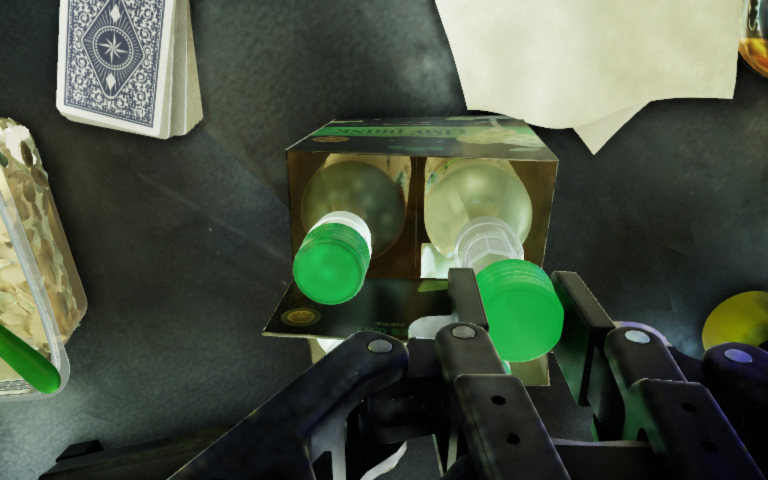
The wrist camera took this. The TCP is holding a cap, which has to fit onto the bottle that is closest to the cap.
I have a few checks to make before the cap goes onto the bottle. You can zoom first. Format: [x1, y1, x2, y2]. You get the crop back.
[410, 170, 580, 340]
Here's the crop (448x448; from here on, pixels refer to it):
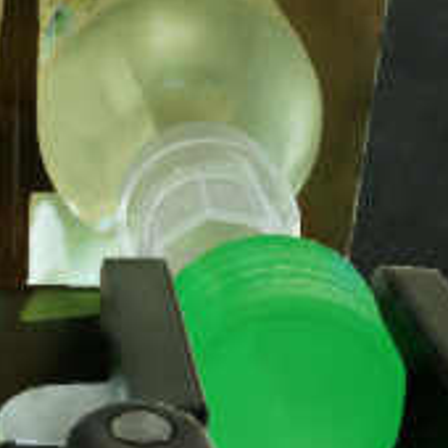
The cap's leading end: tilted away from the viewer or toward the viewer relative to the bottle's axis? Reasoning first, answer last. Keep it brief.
If it were straight, the cap would be seen about 27° from end-on
It's seen about 29° from end-on
Its rear end leans 29 - 27 = 2° away from the viewer, so its leading end points toward the viewer
Final answer: Toward
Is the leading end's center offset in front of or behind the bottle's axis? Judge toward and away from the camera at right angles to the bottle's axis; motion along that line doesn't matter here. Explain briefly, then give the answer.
Leading end at [261, 329], bottle at [220, 280]
Gap along the axis ≈ 21.6 mm
Pushed straight on, it lands at [238, 255]
Its miss has a component of 19.4 px toward the viewer
Scale that way ≈ 7.16 px/mm
Offset = 19.4 / 7.16 = 2.7 mm
Final answer: In front
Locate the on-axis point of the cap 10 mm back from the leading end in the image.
[275, 372]
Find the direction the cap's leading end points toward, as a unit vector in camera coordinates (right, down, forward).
[0.05, -0.37, 0.93]
